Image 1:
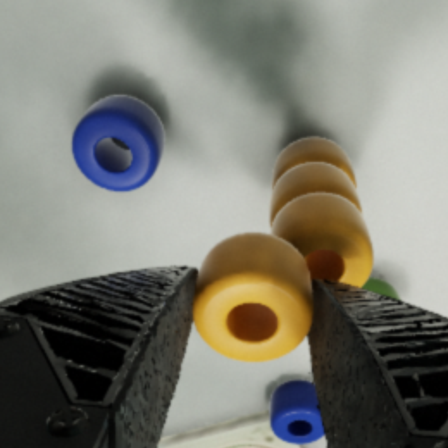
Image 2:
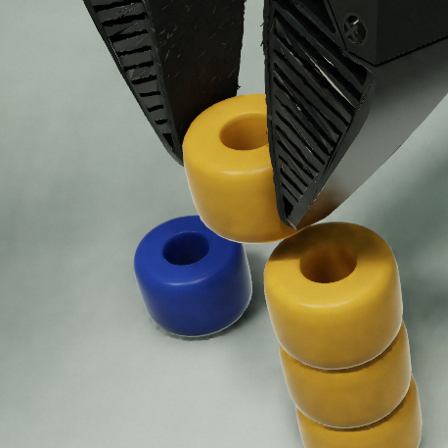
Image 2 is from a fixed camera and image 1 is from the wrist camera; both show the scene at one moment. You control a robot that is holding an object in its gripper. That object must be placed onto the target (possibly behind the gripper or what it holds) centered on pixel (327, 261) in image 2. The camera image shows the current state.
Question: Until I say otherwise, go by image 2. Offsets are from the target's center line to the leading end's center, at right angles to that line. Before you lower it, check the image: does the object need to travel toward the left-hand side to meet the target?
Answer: No

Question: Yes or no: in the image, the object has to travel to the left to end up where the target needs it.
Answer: No

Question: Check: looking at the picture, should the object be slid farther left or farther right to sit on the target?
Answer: Farther right

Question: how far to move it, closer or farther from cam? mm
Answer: closer, 14.6 mm
